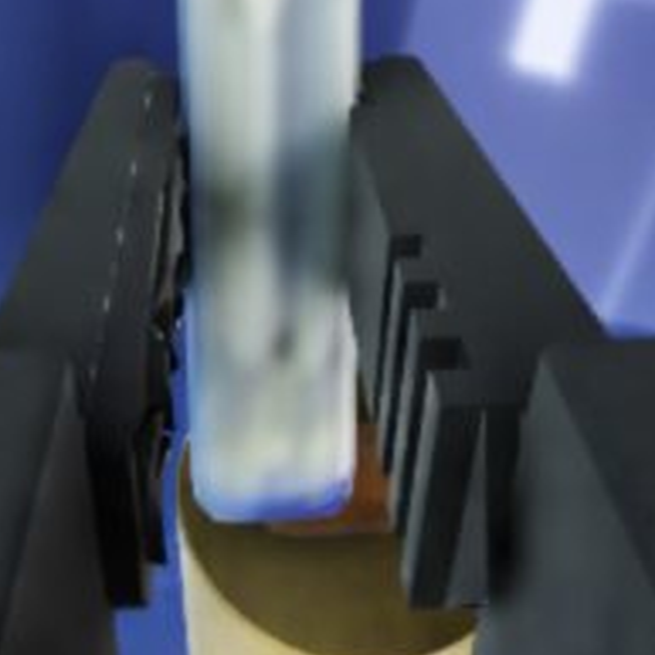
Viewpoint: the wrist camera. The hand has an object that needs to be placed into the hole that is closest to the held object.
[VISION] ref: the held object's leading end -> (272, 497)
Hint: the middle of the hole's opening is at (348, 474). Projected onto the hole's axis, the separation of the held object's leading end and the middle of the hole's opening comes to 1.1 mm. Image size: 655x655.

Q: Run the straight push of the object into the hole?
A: No. Swing the object's back end 3° to the right and 18° toward the viewer, pivoting on its leading end. Move the object 7.0 mm to the right and 3.9 mm away from the viewer. Then push it straight in.

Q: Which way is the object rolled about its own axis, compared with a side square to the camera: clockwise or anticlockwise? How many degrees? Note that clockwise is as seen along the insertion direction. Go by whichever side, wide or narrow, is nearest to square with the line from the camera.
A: 4° anticlockwise

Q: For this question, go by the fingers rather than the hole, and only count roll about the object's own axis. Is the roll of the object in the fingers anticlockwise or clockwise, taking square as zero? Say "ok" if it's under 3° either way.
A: ok

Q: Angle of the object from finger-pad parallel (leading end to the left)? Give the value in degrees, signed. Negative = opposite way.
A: 0

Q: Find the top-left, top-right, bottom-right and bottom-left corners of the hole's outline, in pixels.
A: (262, 434), (414, 425), (444, 520), (271, 531)

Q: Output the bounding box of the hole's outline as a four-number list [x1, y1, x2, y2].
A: [262, 425, 444, 531]

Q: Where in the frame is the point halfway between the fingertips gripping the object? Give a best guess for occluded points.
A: (265, 138)

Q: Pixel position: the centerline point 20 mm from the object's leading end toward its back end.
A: (268, 291)

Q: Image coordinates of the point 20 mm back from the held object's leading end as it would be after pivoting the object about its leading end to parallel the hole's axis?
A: (272, 335)

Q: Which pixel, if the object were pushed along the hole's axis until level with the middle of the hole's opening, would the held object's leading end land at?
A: (272, 505)
